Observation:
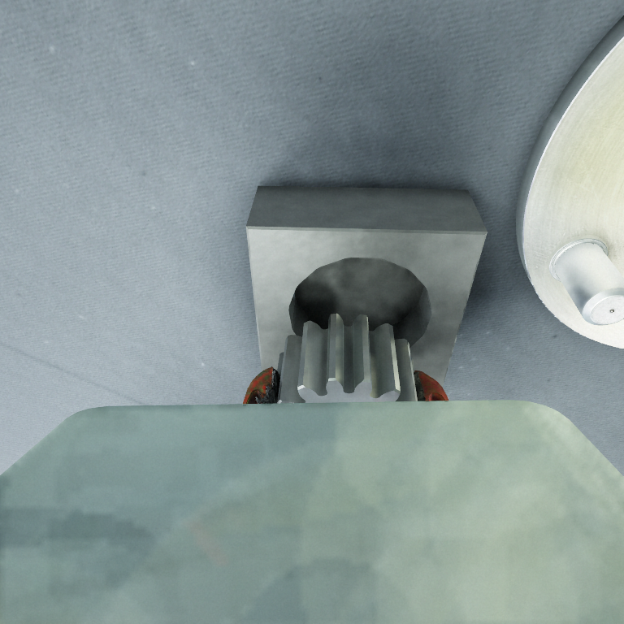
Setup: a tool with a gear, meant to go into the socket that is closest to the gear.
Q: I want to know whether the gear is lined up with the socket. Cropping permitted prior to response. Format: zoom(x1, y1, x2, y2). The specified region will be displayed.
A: zoom(220, 200, 480, 460)
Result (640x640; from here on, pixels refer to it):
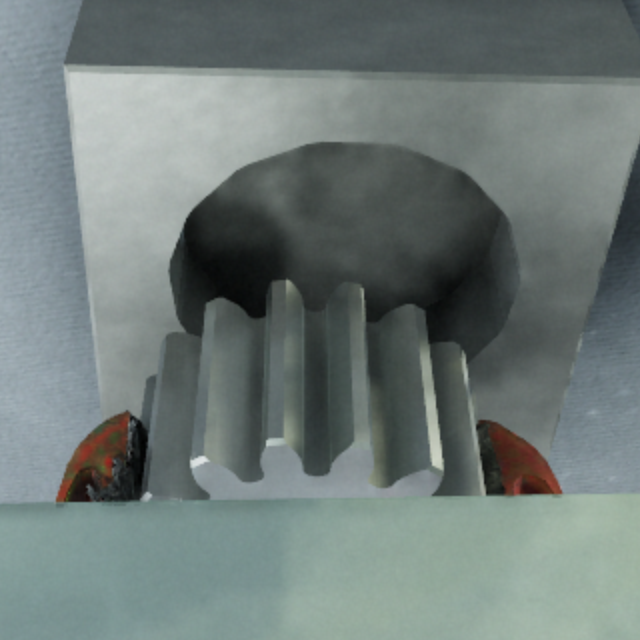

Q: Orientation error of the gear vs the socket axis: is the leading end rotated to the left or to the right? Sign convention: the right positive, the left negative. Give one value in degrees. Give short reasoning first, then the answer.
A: Leading end at (308, 397)
10 mm back along its center line: (308, 456)
If it were straight, that would be at (309, 456)
The difference has a component of 0.5 px to the left
At about 8.1 px/mm, that's 0.5 / 8.1 = 0.1 mm
Its tail end leans asin(0.1 / 10) = 1° that way, so its leading end points to the right
Final answer: 1

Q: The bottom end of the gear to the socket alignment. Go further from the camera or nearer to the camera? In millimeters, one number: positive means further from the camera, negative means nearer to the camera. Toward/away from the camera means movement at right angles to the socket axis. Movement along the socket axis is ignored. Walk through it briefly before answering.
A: Leading end at (308, 397), socket at (342, 285)
Gap along the axis ≈ 8.3 mm
Pushed straight in, it lands at (307, 351)
Its miss has a component of 65.0 px further from the camera
Scale that way ≈ 5.51 px/mm
Offset = 65.0 / 5.51 = 11.8 mm
Final answer: -11.8

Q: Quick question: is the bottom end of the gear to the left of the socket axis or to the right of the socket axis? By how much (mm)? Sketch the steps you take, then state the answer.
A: Leading end at (308, 397), socket at (342, 285)
Gap along the axis ≈ 8.3 mm
Pushed straight in, it lands at (307, 351)
Its miss has a component of 37.1 px to the left
Scale that way ≈ 7.58 px/mm
Offset = 37.1 / 7.58 = 4.9 mm
Final answer: 4.9 mm left
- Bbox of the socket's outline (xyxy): [168, 142, 520, 403]
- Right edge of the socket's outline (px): (520, 280)
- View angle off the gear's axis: 47°
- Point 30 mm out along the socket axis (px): (351, 468)
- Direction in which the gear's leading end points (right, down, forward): [0.05, -0.66, 0.75]
